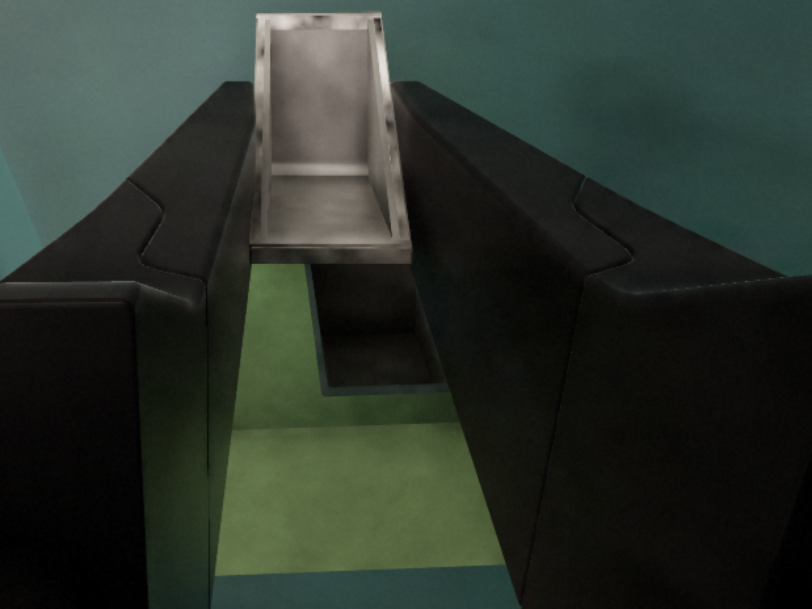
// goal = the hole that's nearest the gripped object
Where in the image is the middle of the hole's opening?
(378,311)
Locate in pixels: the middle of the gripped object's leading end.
(324,224)
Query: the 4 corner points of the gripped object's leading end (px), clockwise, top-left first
(258,190), (379,191), (412,269), (249,268)
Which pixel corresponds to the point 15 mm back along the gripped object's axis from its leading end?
(323,111)
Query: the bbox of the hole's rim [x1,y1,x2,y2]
[309, 252, 467, 387]
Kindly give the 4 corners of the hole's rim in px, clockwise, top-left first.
(309,255), (417,252), (467,382), (328,387)
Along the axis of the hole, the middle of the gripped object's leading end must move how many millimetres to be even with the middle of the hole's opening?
24.1 mm
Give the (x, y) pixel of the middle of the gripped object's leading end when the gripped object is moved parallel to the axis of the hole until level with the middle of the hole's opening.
(324,379)
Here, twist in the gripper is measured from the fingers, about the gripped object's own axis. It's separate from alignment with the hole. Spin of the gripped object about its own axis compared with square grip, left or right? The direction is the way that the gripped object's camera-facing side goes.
Left
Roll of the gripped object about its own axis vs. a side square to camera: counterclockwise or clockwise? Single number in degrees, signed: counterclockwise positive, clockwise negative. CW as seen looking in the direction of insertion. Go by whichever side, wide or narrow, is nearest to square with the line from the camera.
3
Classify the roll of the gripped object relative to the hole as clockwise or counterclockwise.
Clockwise
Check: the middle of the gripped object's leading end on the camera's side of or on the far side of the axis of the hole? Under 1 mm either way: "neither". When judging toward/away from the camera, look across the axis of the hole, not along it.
Camera's side
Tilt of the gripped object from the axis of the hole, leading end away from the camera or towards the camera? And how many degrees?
12 degrees towards
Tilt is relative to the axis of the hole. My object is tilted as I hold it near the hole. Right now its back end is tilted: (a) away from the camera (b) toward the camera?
a
